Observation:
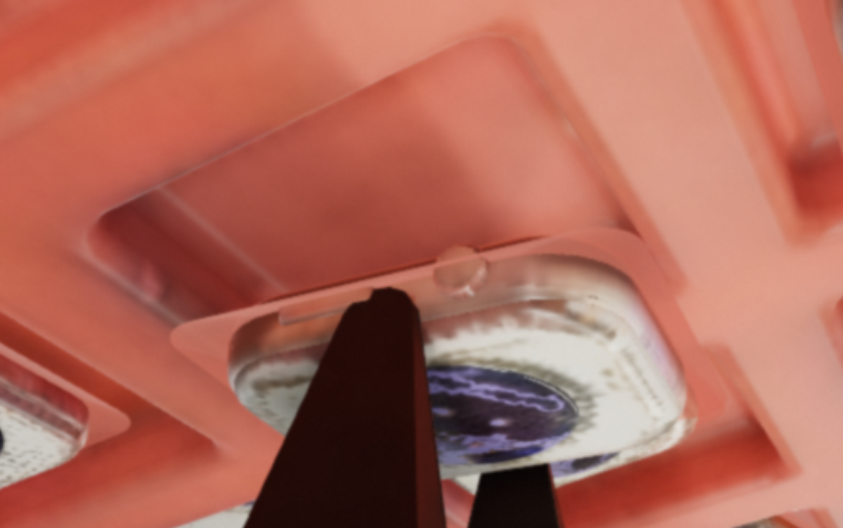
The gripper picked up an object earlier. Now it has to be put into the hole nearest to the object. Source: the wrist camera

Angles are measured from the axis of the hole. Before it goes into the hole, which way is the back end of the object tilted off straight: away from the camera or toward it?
The back end is tilted 3° away from the camera.
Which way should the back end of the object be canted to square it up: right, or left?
It should be canted right.
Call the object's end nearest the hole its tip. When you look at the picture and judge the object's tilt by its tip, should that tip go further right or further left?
The tip should go further left.
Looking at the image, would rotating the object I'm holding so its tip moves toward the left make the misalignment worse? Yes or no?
No
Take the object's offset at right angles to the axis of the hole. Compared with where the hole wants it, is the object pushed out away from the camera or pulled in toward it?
Pulled in
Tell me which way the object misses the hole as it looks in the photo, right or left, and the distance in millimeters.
Right, 6.0 millimeters
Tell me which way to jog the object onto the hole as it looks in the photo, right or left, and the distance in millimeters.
Left, 6.0 millimeters
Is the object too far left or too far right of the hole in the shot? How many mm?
Right, 6.0 mm
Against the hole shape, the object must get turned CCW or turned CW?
CCW
